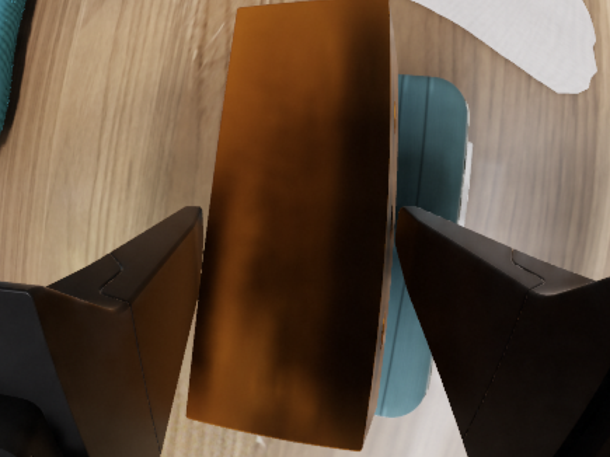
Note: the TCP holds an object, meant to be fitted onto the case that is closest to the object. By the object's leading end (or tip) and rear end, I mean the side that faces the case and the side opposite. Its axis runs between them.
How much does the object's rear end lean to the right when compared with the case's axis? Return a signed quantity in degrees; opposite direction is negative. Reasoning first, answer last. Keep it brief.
Leading end at [326, 226]
30 mm back along its center line: [303, 209]
If it were straight, that would be at [300, 231]
The difference has a component of 2.5 px to the right
At about 4.14 px/mm, that's 2.5 / 4.14 = 0.6 mm
Its rear end leans asin(0.6 / 30) = 1° that way, so its leading end points to the left
Answer: 1

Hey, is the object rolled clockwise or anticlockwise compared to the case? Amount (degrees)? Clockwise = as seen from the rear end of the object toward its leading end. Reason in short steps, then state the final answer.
Across its leading end, its midline runs from [308, 399] to [336, 67]
Matched to the case, that would run from [293, 396] to [351, 68]
So it's rolled about 5° anticlockwise
Answer: 5 degrees anticlockwise

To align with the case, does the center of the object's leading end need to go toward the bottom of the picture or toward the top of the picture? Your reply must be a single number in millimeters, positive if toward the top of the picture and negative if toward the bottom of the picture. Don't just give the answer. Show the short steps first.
Leading end at [326, 226], case at [330, 241]
Gap along the axis ≈ 10.0 mm
Pushed straight on, it lands at [333, 225]
Its miss has a component of 15.6 px toward the top of the picture
Scale that way ≈ 3.14 px/mm
Offset = 15.6 / 3.14 = 5.0 mm
Answer: -5.0

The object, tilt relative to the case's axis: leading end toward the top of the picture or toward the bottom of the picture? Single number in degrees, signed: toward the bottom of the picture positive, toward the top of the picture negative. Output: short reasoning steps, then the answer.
Leading end at [326, 226]
30 mm back along its center line: [303, 209]
If it were straight, that would be at [300, 231]
The difference has a component of 21.9 px toward the top of the picture
At about 4.28 px/mm, that's 21.9 / 4.28 = 5.1 mm
Its rear end leans asin(5.1 / 30) = 10° that way, so its leading end points toward the bottom of the picture
Answer: 10
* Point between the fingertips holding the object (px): [292, 228]
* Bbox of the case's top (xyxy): [212, 72, 456, 414]
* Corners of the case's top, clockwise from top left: [251, 72], [456, 85], [406, 414], [212, 369]
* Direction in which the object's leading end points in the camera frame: [0.33, 0.26, 0.91]
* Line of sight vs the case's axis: 12 degrees
